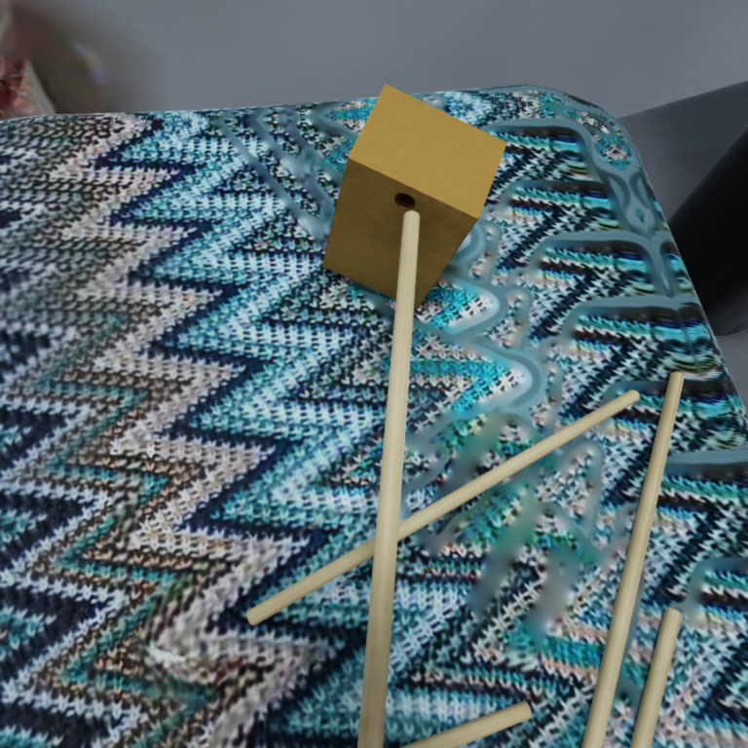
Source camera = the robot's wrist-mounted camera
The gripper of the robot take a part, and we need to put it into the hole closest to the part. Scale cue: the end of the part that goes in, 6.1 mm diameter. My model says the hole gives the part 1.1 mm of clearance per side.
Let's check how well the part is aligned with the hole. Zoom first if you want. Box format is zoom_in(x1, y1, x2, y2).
zoom_in(330, 150, 470, 290)
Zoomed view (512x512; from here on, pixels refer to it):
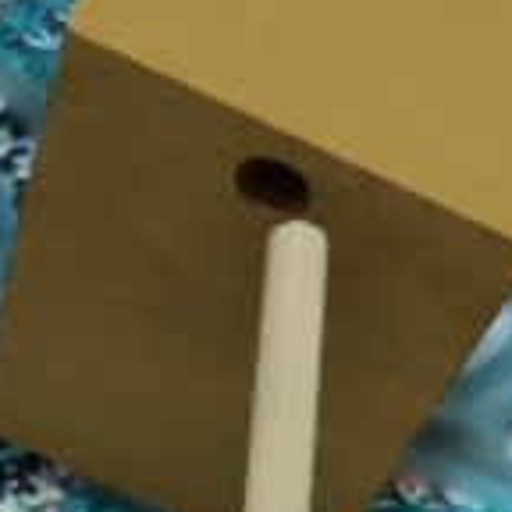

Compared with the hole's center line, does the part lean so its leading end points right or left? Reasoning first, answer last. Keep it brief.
Leading end at [298, 234]
30 mm back along its center line: [279, 485]
If it were straight, that would be at [196, 471]
The difference has a component of 81.1 px right
At about 10.49 px/mm, that's 81.1 / 10.49 = 7.7 mm
Its rear end leans asin(7.7 / 30) = 15° that way, so its leading end points left
So: Left

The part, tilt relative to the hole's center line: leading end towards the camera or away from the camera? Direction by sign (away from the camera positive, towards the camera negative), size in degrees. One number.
4

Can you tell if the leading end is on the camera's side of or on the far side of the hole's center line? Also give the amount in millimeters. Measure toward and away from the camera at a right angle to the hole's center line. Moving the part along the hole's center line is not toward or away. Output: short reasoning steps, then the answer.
Leading end at [298, 234], hole at [272, 187]
Gap along the axis ≈ 6.5 mm
Pushed straight in, it lands at [319, 186]
Its miss has a component of 20.4 px towards the camera
Scale that way ≈ 6.42 px/mm
Offset = 20.4 / 6.42 = 3.2 mm
So: Camera's side, 3.2 mm

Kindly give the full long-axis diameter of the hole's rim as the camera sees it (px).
82 px

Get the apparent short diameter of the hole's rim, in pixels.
53 px

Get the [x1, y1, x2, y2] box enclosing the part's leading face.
[269, 214, 328, 253]

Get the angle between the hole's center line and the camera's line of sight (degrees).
51°

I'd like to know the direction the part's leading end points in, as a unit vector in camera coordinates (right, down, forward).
[0.09, -0.91, 0.40]

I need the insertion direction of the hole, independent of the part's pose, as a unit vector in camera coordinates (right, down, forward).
[0.35, -0.86, 0.37]
